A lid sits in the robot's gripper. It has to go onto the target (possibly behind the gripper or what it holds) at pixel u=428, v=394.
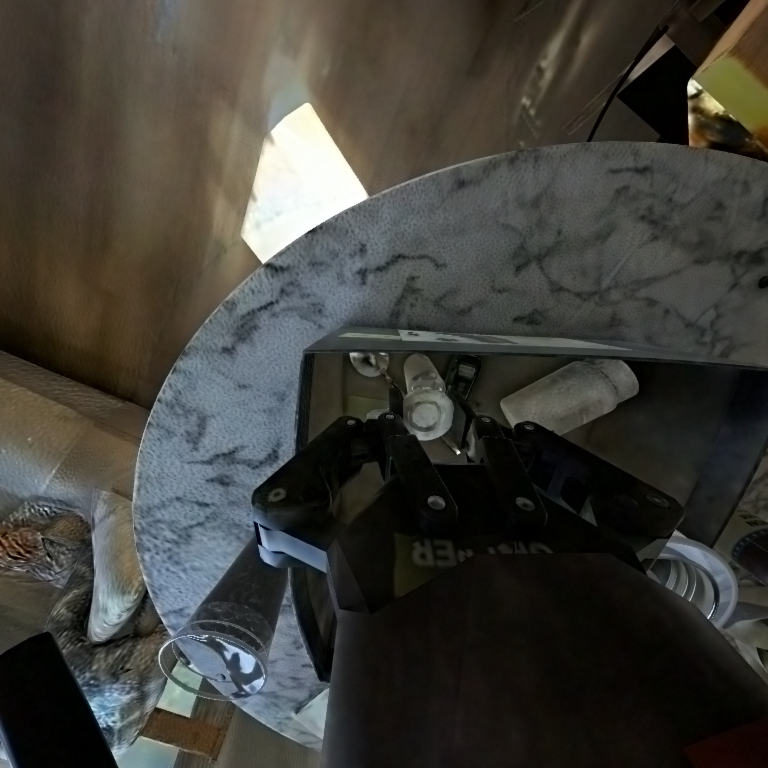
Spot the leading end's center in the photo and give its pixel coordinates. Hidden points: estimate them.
(422,406)
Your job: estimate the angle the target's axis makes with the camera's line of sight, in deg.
21
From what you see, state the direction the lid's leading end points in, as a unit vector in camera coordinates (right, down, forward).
[-0.01, -0.38, 0.93]
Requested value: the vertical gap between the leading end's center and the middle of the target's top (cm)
1.7
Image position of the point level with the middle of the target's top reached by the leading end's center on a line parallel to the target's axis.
(420,397)
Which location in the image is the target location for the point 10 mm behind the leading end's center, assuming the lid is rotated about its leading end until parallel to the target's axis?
(424,413)
